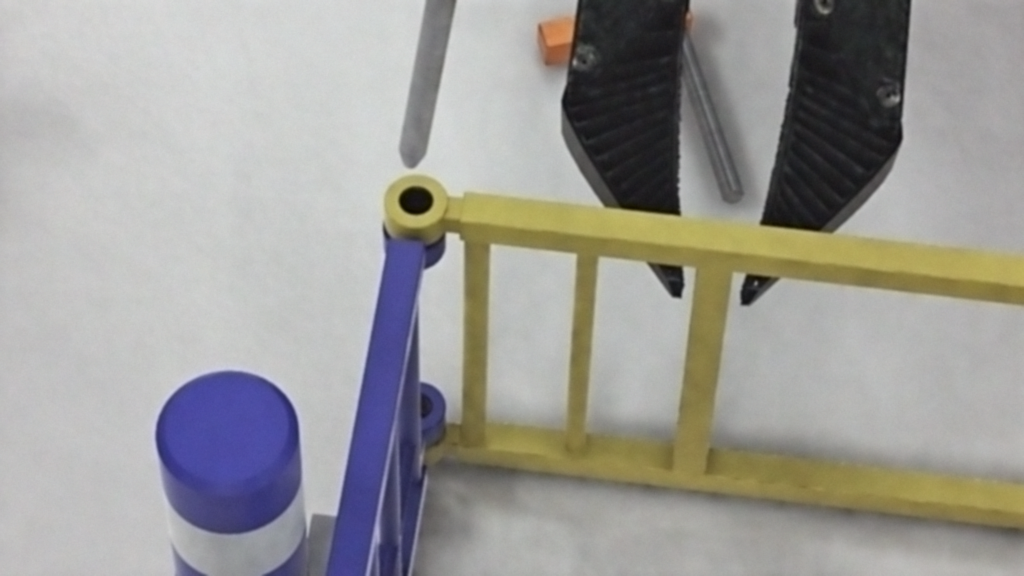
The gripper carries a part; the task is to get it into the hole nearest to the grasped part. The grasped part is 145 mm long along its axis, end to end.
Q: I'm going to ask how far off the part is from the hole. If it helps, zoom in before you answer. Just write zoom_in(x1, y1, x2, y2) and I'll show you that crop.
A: zoom_in(290, 10, 610, 330)
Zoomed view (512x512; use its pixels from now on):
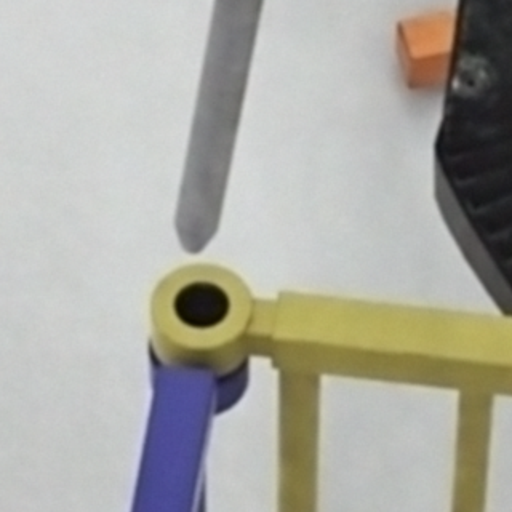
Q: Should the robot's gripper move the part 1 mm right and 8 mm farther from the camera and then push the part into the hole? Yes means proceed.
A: No. Swing the part's upper end 6.3 degrees left, pivoting on its leading end. Then make that move, and guide it straight in.
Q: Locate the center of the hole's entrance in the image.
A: (201, 305)
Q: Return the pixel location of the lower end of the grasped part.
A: (192, 243)
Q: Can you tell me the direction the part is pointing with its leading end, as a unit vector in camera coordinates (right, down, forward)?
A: [-0.13, 0.51, 0.85]
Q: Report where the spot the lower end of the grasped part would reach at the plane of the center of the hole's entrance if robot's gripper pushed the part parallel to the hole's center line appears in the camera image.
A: (194, 355)
